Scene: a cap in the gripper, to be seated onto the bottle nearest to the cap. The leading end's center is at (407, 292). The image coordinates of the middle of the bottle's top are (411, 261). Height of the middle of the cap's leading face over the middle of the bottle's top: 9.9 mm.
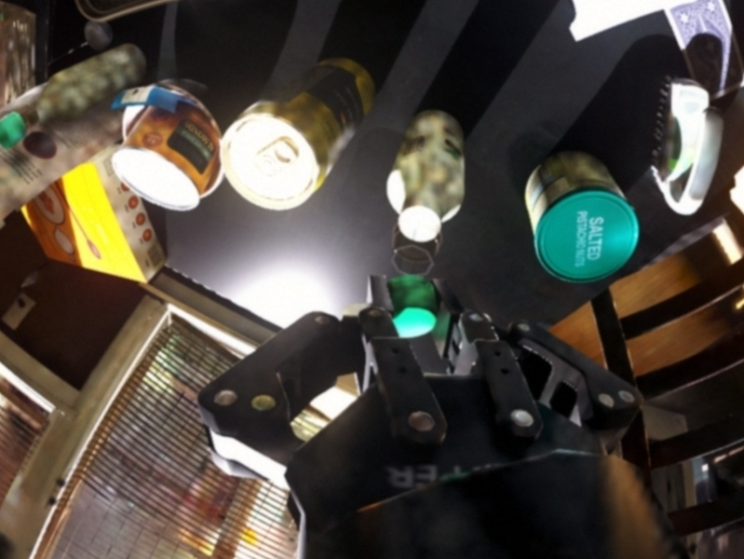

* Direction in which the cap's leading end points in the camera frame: [0.05, -0.78, 0.63]
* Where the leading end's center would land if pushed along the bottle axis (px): (410, 277)
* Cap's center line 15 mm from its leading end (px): (410, 318)
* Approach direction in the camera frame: [0.28, -0.71, 0.65]
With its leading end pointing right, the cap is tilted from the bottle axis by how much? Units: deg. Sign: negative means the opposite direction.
-13
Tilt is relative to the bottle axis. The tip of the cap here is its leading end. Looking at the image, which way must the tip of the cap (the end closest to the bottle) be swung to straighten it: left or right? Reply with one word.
right
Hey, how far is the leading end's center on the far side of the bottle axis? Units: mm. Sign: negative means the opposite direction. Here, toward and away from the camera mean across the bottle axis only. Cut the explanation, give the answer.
10.8
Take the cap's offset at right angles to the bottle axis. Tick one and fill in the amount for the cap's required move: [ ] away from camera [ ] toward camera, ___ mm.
Toward camera, 10.8 mm
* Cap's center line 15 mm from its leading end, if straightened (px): (402, 316)
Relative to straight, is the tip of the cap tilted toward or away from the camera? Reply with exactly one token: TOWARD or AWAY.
TOWARD
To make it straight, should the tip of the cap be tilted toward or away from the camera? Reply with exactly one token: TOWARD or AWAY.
AWAY
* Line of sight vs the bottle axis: 42°
